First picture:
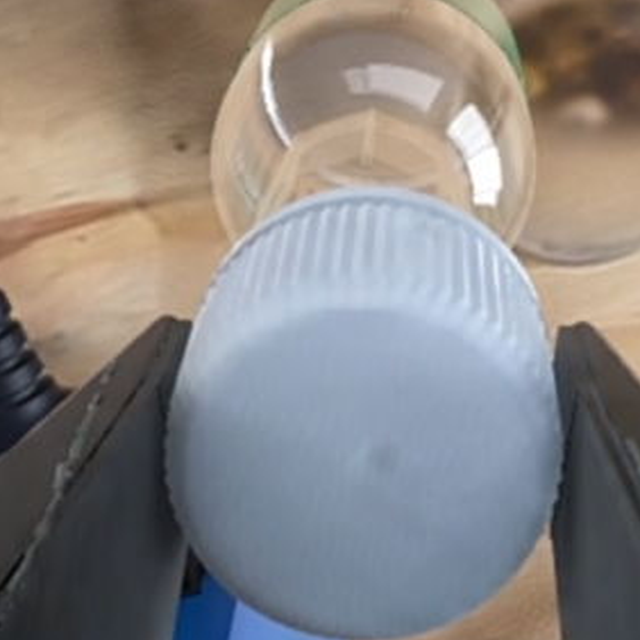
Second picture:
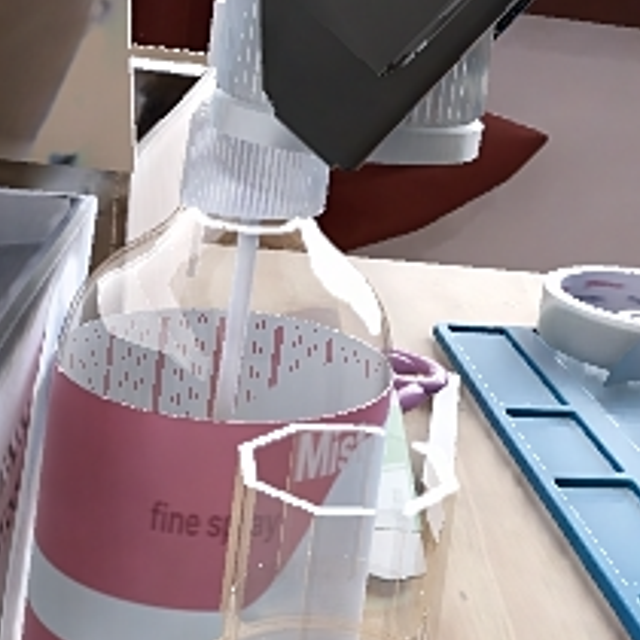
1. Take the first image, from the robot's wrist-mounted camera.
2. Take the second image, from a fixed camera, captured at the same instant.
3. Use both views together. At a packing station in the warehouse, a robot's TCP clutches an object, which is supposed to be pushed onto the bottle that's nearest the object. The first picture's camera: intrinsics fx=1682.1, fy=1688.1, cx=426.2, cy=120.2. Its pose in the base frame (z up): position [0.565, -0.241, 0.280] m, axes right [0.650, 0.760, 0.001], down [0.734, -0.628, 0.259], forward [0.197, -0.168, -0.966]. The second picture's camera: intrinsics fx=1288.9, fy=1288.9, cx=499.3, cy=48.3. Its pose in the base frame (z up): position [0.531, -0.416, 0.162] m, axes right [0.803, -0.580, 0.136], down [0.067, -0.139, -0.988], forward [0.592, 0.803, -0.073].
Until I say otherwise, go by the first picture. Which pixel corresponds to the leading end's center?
(371, 353)
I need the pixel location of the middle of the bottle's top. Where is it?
(359, 267)
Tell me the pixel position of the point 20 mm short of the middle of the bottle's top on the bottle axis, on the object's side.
(351, 334)
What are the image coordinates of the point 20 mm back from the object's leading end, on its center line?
(363, 453)
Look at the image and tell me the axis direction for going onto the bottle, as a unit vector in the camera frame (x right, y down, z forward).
[0.00, -0.26, 0.97]
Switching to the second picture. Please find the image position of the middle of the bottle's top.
(347, 466)
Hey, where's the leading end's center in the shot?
(345, 136)
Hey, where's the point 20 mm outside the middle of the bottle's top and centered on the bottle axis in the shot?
(368, 301)
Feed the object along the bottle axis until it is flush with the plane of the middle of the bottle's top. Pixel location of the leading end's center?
(304, 449)
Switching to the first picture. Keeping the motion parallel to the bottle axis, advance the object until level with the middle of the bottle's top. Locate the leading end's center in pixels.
(381, 218)
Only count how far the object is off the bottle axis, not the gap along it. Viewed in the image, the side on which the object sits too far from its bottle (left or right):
Right
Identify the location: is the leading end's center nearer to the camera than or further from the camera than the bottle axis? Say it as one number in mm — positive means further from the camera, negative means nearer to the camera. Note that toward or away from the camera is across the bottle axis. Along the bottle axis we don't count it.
-6.0
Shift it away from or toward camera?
Away
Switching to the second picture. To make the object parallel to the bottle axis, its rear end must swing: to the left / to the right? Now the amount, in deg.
0°
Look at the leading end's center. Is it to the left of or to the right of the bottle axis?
Left
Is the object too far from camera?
Yes
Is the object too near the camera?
No
